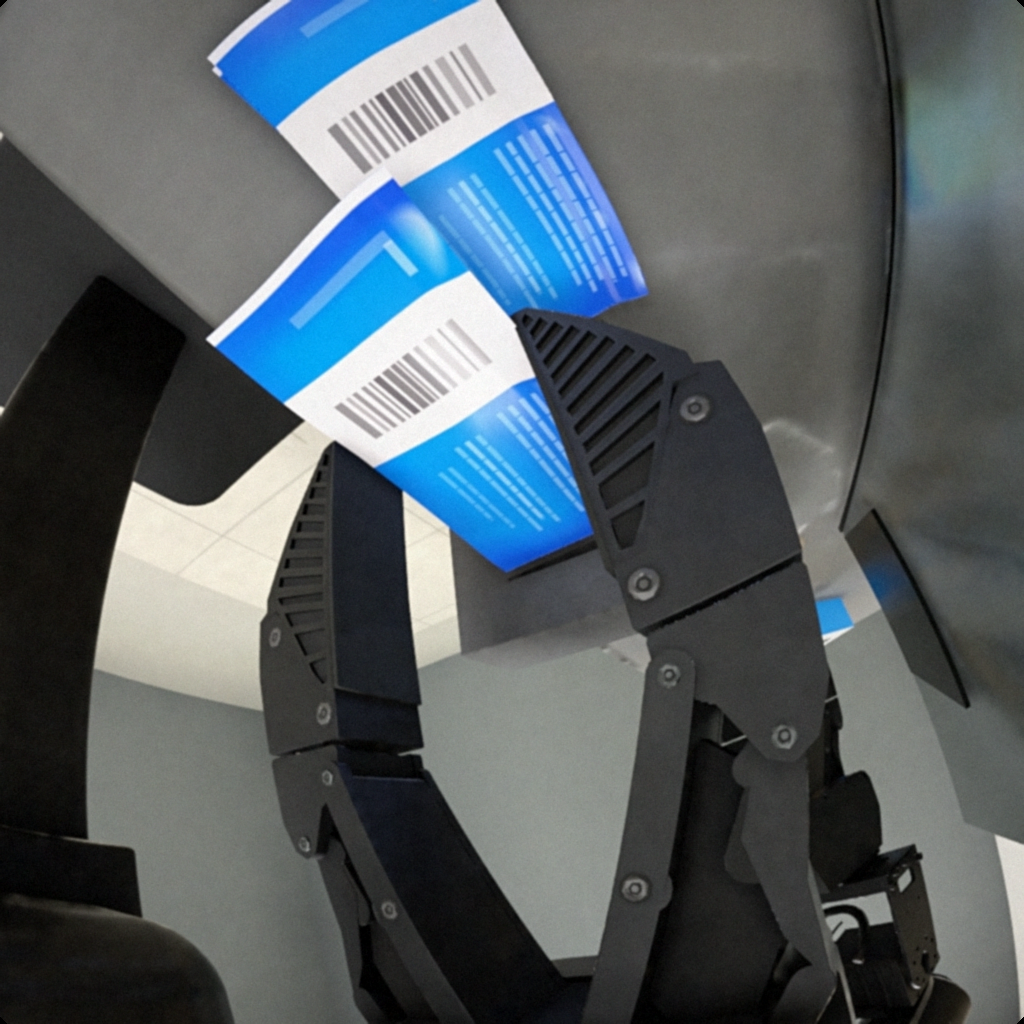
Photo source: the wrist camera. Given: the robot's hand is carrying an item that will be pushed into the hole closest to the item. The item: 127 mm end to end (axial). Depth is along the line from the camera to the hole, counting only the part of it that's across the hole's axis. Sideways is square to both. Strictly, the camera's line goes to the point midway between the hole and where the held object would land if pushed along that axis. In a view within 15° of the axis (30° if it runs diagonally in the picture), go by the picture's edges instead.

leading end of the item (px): (575, 542)
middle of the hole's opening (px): (577, 550)
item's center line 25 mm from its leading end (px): (539, 507)
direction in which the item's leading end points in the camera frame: [0.54, 0.48, 0.69]
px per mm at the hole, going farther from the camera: 2.4
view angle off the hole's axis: 31 degrees
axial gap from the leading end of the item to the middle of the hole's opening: 4 mm
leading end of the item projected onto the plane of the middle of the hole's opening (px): (579, 546)
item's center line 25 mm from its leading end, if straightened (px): (543, 513)
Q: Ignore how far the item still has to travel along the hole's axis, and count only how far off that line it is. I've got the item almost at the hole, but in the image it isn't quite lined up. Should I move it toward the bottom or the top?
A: bottom
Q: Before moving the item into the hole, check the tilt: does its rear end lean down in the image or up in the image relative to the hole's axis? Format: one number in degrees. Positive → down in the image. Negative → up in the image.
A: -1
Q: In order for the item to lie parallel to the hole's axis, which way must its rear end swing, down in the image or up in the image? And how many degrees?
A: 1 degree down
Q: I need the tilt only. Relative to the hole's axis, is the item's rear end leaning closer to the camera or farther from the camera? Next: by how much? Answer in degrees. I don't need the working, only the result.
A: 7 degrees farther
